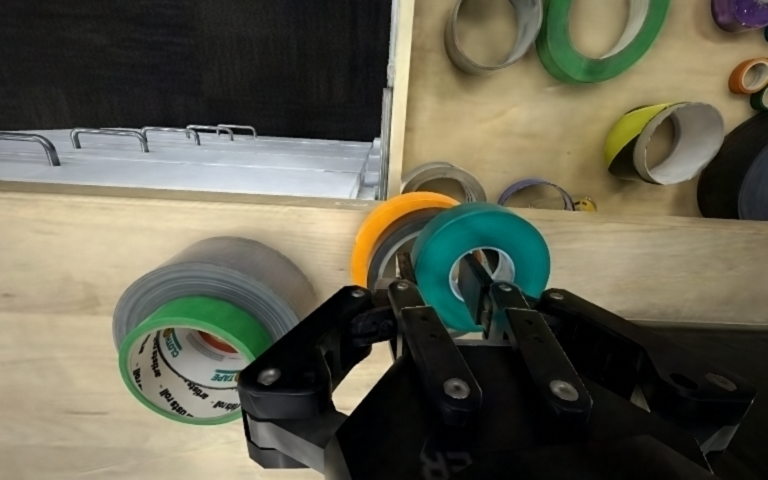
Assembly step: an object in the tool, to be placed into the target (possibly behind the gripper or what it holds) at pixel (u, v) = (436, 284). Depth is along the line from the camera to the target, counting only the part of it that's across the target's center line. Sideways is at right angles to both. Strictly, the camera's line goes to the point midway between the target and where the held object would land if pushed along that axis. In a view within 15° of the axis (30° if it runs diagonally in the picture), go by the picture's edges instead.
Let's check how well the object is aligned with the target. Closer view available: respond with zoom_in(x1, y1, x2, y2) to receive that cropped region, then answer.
zoom_in(290, 110, 650, 470)
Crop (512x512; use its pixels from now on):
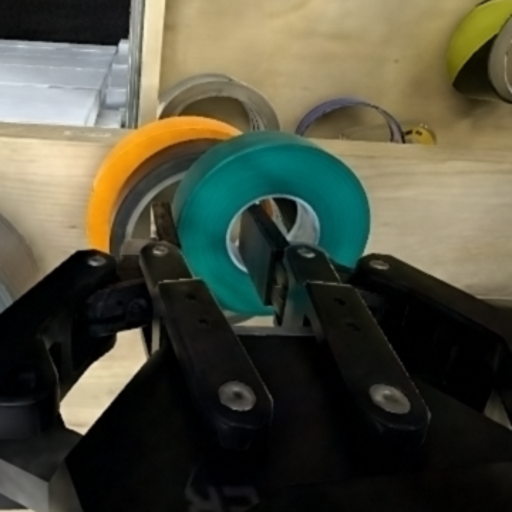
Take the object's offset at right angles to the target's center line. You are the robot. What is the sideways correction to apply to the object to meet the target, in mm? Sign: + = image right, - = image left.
-25.8 mm
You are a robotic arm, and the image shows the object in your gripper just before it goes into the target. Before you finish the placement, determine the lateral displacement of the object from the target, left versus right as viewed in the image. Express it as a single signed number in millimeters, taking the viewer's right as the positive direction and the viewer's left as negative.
+25.8 mm
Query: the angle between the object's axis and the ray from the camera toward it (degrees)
29.7
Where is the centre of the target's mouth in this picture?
[208, 248]
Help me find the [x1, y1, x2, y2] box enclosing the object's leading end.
[170, 129, 345, 288]
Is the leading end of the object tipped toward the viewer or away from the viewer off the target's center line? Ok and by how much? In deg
0.1 deg away
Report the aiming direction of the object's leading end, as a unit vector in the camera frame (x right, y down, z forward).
[-0.01, -0.36, 0.93]
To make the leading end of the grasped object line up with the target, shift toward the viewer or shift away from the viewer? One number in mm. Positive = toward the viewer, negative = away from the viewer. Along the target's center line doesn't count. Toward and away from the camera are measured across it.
-14.8
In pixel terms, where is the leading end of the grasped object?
[258, 215]
